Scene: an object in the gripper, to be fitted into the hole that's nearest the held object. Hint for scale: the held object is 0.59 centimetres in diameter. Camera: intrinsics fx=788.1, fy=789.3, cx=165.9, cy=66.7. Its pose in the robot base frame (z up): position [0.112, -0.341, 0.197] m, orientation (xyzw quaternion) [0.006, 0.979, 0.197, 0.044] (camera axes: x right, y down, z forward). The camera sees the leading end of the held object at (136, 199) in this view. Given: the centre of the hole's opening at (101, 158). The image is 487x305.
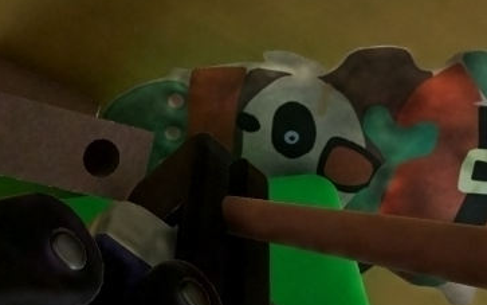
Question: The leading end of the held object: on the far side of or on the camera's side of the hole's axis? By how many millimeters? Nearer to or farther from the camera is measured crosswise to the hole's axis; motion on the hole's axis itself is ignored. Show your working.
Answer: Leading end at (136, 199), hole at (101, 158)
Gap along the axis ≈ 2.5 mm
Pushed straight in, it lands at (132, 197)
Its miss has a component of 40.6 px away from the camera
Scale that way ≈ 4.52 px/mm
Offset = 40.6 / 4.52 = 9.0 mm
Answer: far side, 9.0 mm
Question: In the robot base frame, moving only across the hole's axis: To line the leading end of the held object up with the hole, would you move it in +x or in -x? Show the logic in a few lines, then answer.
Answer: Move down in the image ≈ -6.0 mm, along [0.26, 0.81, 0.53]
Move away from the camera ≈ -9.0 mm, along [-0.84, 0.46, -0.28]
x: -6.0 × 0.26 + -9.0 × -0.84 = 6.0 mm
Answer: +x
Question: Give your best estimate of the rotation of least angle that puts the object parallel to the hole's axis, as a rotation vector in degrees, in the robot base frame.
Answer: [-3, 1, -1]
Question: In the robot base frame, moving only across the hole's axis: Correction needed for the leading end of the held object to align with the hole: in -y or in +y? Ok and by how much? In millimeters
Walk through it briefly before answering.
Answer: Move down in the image ≈ -6.0 mm, along [0.26, 0.81, 0.53]
Move away from the camera ≈ -9.0 mm, along [-0.84, 0.46, -0.28]
y: -6.0 × 0.81 + -9.0 × 0.46 = -9.0 mm
Answer: -y, 9.0 mm
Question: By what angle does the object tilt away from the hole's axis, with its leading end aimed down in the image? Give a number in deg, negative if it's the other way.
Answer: 4
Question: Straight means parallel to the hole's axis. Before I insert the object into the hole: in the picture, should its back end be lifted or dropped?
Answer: Dropped
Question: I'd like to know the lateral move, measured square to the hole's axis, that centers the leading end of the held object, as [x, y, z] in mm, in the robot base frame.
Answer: [6.0, -8.9, -0.6]
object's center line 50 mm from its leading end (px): (258, 219)
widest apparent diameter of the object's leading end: 29 px
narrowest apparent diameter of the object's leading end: 26 px
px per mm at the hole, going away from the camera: 4.6
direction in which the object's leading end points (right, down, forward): [-0.40, 0.09, 0.91]
